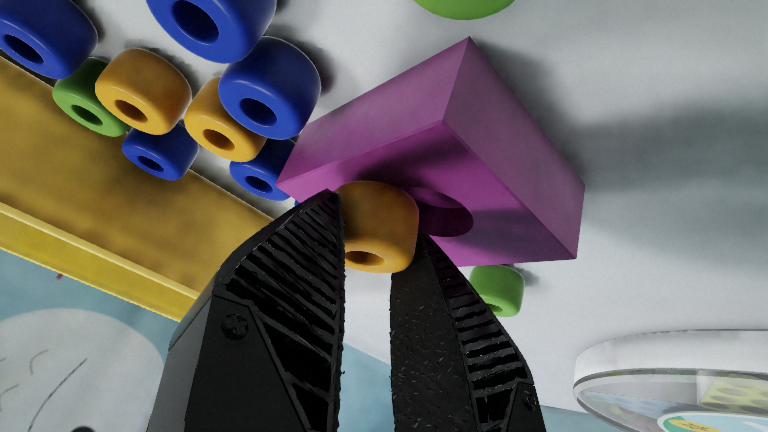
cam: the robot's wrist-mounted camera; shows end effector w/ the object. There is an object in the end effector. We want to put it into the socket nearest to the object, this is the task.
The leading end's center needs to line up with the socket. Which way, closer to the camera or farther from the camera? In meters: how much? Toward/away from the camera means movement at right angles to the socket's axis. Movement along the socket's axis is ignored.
0.002 m farther
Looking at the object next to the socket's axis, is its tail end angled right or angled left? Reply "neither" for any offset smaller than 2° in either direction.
right
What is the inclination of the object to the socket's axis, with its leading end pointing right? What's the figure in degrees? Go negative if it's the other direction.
-9
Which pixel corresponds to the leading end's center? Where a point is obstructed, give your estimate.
(375, 201)
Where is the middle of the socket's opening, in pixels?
(427, 213)
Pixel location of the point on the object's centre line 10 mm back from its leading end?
(369, 230)
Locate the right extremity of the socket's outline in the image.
(471, 228)
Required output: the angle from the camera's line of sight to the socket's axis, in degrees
62
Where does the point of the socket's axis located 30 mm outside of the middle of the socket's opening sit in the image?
(399, 304)
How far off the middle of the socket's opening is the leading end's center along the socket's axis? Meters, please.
0.002 m
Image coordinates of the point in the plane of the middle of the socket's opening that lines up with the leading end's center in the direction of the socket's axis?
(377, 194)
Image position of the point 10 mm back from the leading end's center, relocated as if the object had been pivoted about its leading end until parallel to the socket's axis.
(364, 229)
